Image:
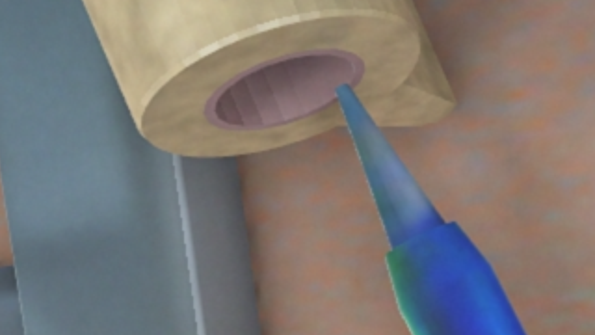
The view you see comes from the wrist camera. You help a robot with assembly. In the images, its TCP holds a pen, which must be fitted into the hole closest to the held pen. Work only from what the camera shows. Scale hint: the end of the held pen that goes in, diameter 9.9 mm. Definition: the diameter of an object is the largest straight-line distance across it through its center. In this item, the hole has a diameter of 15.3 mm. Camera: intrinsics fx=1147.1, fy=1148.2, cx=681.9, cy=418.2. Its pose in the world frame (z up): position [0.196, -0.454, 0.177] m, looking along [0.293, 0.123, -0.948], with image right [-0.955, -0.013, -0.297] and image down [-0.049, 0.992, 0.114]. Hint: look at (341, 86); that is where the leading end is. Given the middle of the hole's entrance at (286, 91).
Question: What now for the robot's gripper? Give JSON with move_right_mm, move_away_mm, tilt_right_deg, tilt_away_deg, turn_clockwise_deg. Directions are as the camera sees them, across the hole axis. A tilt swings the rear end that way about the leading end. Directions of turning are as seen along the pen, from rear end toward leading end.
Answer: {"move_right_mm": -5.6, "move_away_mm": -1.6, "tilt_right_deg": -4, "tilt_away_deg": -7, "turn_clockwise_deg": 0}
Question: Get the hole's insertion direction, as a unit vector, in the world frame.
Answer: [0.43, -0.90, 0.00]
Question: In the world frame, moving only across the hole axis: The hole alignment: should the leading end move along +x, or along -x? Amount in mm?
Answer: 3.7 mm +x
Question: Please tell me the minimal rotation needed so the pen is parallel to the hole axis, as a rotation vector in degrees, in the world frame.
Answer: [7, 4, 0]
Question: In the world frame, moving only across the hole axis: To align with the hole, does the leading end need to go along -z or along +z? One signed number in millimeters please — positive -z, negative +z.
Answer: -4.1
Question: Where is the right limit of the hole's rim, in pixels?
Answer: (355, 67)
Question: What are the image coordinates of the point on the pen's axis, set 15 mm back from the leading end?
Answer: (405, 210)
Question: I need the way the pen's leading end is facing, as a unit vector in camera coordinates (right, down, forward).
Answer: [-0.44, -0.89, -0.12]
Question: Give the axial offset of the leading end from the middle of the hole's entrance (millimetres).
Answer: 0.9
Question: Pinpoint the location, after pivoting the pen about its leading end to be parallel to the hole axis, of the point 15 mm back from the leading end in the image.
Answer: (395, 211)
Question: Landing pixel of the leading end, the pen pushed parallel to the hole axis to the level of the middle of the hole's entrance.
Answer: (338, 79)
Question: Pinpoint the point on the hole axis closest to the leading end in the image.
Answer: (289, 99)
